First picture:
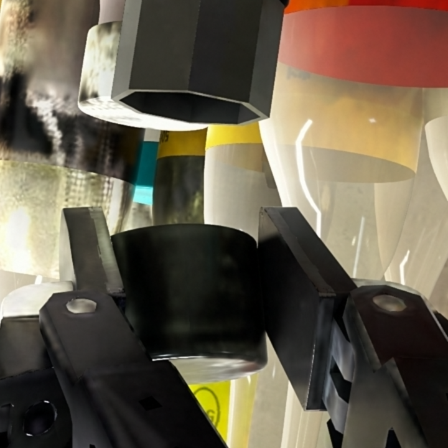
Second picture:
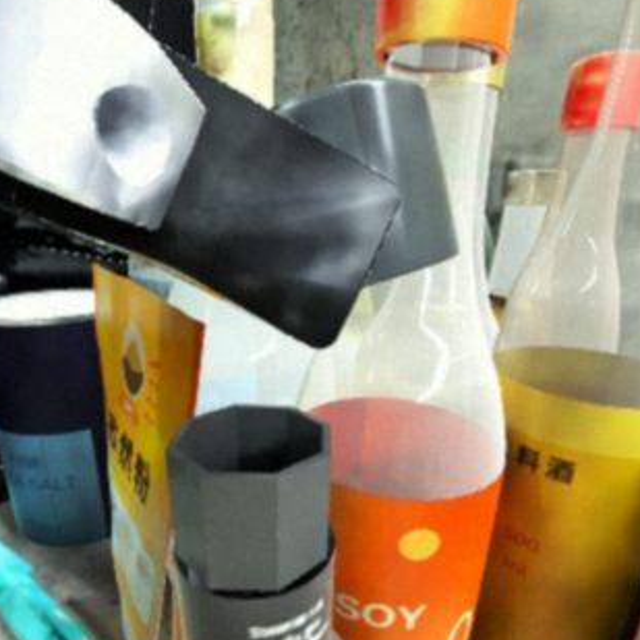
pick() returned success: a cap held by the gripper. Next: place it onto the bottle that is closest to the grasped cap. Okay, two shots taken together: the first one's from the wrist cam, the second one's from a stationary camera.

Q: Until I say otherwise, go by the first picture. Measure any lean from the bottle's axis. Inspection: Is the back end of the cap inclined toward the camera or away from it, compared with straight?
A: The back end is inclined 14° toward the camera.

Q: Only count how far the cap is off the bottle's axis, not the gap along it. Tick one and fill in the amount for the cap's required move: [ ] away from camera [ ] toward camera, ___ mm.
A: Toward camera, 18.1 mm

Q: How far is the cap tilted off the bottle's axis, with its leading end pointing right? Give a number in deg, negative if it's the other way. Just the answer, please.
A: -12

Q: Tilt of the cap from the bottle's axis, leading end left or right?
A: left
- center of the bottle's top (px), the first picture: (188, 108)
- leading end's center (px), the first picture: (171, 249)
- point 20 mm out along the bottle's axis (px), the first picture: (172, 217)
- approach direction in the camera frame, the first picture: [0.15, -0.98, 0.08]
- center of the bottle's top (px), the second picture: (252, 435)
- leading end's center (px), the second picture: (356, 284)
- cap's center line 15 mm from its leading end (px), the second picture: (332, 190)
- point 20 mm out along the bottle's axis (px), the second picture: (249, 320)
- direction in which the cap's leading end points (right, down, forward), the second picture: [0.27, 0.94, 0.22]
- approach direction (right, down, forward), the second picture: [-0.02, 0.94, 0.35]
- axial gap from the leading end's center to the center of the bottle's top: 24.9 mm
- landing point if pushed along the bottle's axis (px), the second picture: (349, 421)
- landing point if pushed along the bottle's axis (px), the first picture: (189, 127)
